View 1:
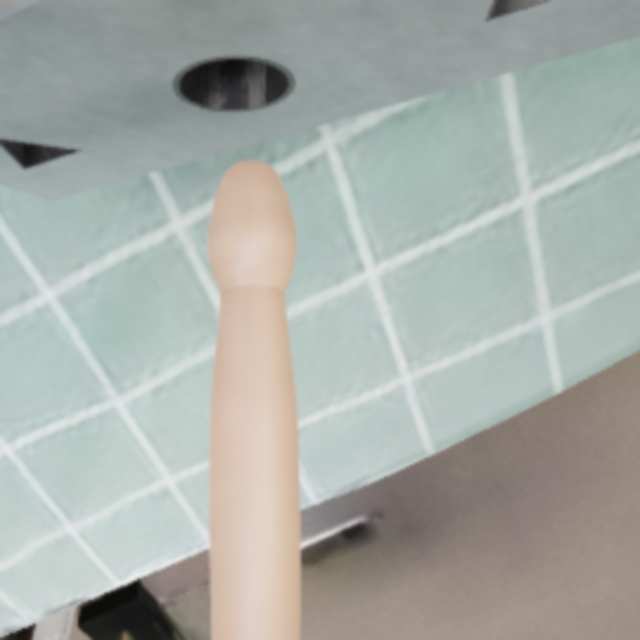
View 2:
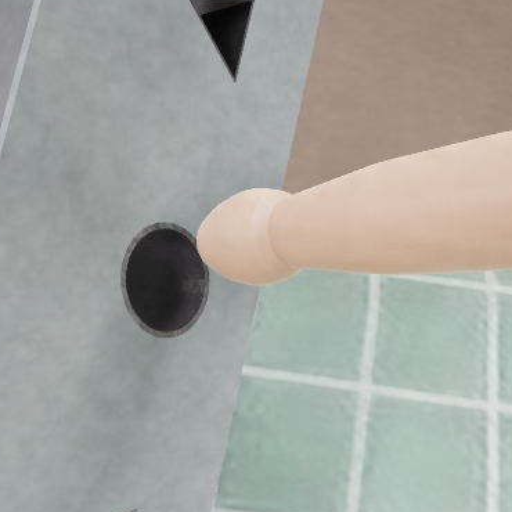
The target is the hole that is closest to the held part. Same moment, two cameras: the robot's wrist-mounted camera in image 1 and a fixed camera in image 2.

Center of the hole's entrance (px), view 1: (233, 86)
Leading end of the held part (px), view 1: (251, 167)
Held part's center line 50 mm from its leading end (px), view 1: (254, 494)
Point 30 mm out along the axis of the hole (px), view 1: (239, 294)
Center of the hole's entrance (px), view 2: (167, 280)
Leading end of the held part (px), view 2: (212, 244)
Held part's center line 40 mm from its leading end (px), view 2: (412, 215)
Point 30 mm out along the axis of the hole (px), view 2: (299, 280)
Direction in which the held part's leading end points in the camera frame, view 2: [-0.71, -0.02, 0.70]
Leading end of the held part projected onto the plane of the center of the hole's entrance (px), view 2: (159, 246)
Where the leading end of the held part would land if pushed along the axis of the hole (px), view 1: (249, 69)

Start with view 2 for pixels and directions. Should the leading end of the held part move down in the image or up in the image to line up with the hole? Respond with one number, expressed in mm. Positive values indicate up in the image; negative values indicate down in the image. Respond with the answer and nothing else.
-5.8

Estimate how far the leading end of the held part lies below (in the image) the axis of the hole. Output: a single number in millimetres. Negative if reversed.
-5.8

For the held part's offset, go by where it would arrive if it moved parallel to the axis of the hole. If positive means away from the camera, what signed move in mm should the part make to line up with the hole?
+1.3 mm

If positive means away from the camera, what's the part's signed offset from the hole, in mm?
-1.3 mm

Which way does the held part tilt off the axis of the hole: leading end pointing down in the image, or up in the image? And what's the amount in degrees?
Down, 4°

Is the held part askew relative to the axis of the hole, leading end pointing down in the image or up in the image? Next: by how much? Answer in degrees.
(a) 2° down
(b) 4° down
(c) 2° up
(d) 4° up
b

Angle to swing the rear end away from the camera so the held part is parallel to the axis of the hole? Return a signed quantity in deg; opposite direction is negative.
+4

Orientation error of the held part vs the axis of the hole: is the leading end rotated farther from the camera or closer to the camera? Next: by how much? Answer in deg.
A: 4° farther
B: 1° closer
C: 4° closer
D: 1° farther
A

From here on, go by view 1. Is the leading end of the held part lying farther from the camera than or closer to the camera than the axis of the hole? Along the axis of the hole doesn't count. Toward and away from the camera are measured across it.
Closer

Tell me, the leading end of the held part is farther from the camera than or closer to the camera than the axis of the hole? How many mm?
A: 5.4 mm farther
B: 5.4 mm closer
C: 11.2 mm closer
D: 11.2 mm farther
B

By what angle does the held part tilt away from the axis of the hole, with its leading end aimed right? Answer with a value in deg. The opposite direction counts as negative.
+1
